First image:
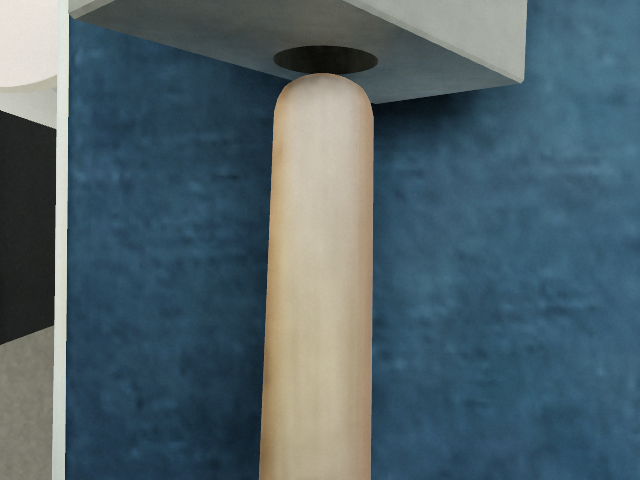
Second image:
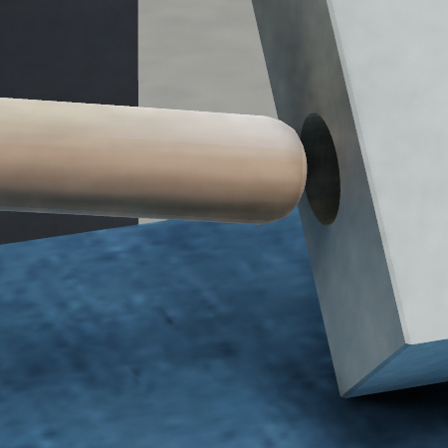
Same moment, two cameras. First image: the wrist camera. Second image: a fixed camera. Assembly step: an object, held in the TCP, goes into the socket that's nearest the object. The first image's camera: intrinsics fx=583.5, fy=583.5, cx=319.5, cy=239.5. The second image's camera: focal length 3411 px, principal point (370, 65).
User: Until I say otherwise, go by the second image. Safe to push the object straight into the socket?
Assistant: Not yet. Swing the object's rear end 10° toward the bottom of the picture and 5° further from the camera, pivoting on its leading end. Then slide it straight in.
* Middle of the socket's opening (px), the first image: (325, 61)
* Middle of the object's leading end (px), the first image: (324, 85)
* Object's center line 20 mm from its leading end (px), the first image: (318, 215)
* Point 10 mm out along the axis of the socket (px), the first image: (323, 128)
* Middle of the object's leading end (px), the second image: (295, 172)
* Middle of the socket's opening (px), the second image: (319, 169)
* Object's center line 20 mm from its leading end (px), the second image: (158, 164)
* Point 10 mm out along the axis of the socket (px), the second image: (250, 179)
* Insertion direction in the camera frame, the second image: [0.93, -0.12, 0.34]
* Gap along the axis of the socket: 3.5 mm
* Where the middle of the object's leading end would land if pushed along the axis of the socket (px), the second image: (319, 168)
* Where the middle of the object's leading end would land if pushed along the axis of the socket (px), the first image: (325, 61)
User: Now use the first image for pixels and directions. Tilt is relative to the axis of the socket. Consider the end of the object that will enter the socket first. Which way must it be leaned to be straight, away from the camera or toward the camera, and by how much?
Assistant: Toward the camera, 11°
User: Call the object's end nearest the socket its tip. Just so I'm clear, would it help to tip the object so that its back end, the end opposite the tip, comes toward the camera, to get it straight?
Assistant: No
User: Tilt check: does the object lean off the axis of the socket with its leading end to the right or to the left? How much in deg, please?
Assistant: Right, 1°
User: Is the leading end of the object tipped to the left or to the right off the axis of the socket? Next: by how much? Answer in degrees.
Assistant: Right, 1°
